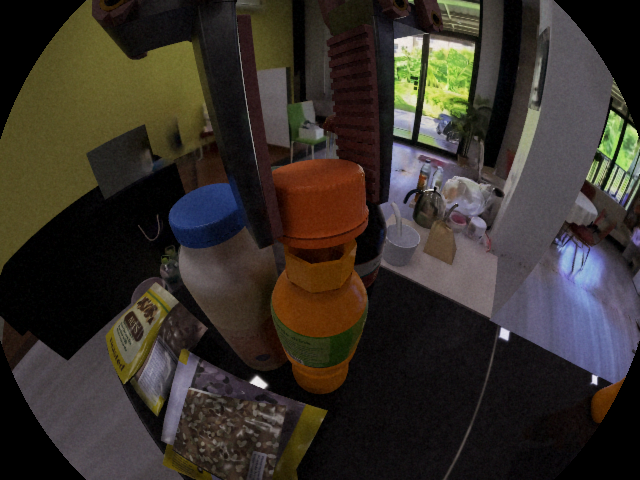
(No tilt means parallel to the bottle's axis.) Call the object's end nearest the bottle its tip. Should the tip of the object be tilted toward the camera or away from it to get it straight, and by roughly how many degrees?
Away from the camera, 9°

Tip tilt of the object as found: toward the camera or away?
As found, the tip is tilted 9° toward the camera.

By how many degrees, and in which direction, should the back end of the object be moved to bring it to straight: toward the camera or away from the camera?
9°, toward the camera

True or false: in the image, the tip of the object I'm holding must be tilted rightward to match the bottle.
False

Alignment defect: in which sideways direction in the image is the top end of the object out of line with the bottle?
Left
